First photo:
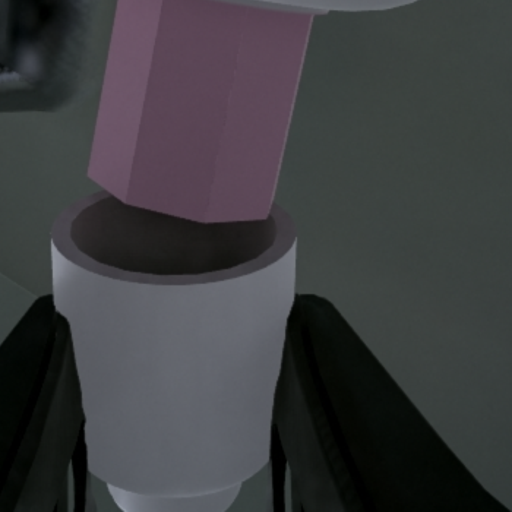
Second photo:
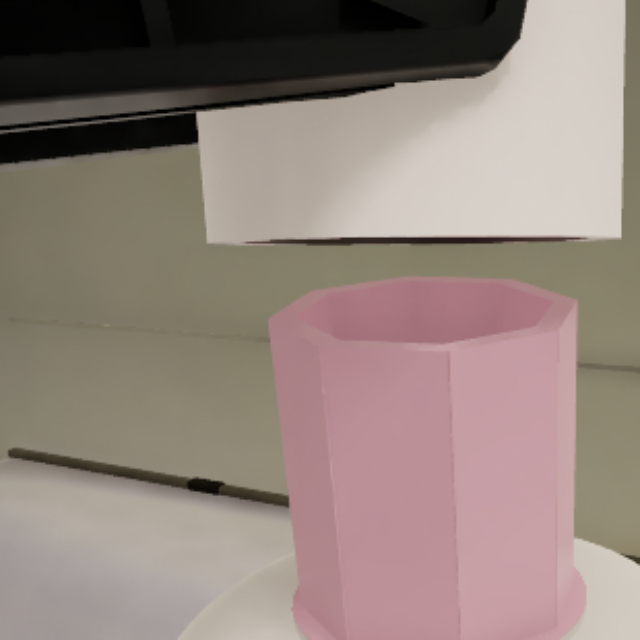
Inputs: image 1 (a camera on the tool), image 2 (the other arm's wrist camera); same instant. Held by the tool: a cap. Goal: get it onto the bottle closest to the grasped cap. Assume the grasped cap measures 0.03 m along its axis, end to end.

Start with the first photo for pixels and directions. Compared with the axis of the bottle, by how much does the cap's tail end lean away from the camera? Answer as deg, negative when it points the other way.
5
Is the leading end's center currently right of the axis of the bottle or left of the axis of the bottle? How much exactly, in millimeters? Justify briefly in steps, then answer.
Leading end at [173, 226], bottle at [183, 187]
Gap along the axis ≈ 4.0 mm
Pushed straight on, it lands at [181, 188]
Its miss has a component of 1.8 px left
Scale that way ≈ 10.43 px/mm
Offset = 1.8 / 10.43 = 0.2 mm
=> 0.2 mm left
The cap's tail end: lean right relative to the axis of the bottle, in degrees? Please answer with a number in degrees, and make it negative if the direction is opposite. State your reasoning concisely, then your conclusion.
Leading end at [173, 226]
20 mm back along its center line: [174, 405]
If it were straight, that would be at [138, 411]
The difference has a component of 34.6 px right
At about 9.84 px/mm, that's 34.6 / 9.84 = 3.5 mm
Its tail end leans asin(3.5 / 20) = 10° that way, so its leading end points left
=> 10
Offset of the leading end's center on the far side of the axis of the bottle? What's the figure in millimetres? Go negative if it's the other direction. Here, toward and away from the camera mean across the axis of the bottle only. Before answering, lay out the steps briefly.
The first photo: leading end at [173, 226], bottle at [183, 187]
The second photo: leading end at [416, 241], bottle at [423, 308]
Let g be the gap along the axis, d the offset away from the first photo's camera, and s the offset to the right in the first photo
s ≈ -0.2 mm
In the first photo it looks 3.9 mm out along the axis: 0.95 g - 0.3 d = 3.9
In the second photo it looks -0.2 mm across the axis (right is positive): 0.93 d - 0.36 s = -0.2
Solving: g = 4.0 mm, d = -0.3 mm
=> -0.3
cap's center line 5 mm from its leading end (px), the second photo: [413, 148]
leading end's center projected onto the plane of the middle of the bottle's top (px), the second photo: [420, 309]
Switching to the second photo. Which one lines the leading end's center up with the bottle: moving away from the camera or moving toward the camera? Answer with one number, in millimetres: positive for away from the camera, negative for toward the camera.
0.2
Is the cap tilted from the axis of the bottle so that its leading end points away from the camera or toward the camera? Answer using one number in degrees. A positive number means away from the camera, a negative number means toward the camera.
-11
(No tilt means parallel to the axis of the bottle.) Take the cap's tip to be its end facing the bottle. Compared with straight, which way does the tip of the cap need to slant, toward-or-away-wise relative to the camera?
Away from the camera
